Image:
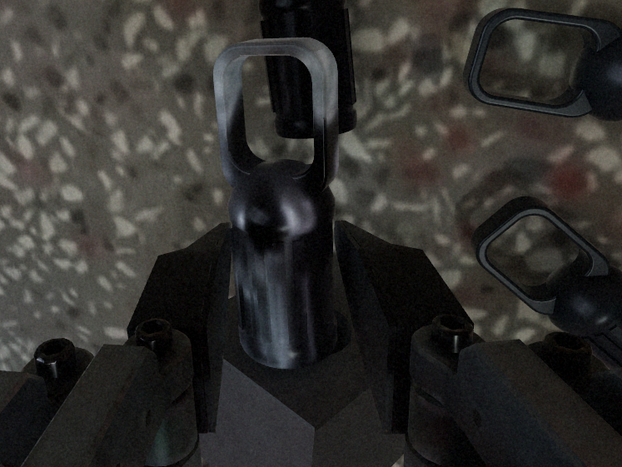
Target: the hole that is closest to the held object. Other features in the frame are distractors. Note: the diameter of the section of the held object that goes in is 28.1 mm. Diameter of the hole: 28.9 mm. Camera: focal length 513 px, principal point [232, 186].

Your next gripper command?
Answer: Tilt the held object's tail end 5° right, pivoting on its leading end. Move the held object 4.5 mm right and 10.5 mm away from the camera. Then guide it straight in.
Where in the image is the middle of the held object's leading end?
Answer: [288, 337]
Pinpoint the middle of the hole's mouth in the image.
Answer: [304, 326]
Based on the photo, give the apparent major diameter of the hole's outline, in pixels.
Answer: 95 px
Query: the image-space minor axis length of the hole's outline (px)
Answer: 56 px
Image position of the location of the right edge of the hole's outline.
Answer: [352, 331]
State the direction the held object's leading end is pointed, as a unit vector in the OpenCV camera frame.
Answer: [0.08, 0.94, 0.35]
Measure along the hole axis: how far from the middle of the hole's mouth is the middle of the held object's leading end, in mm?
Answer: 3.3 mm
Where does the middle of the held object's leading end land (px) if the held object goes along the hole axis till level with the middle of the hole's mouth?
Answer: [287, 346]
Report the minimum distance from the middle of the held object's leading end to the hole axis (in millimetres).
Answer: 11.4 mm
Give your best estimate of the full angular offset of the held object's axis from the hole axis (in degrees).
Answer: 5°
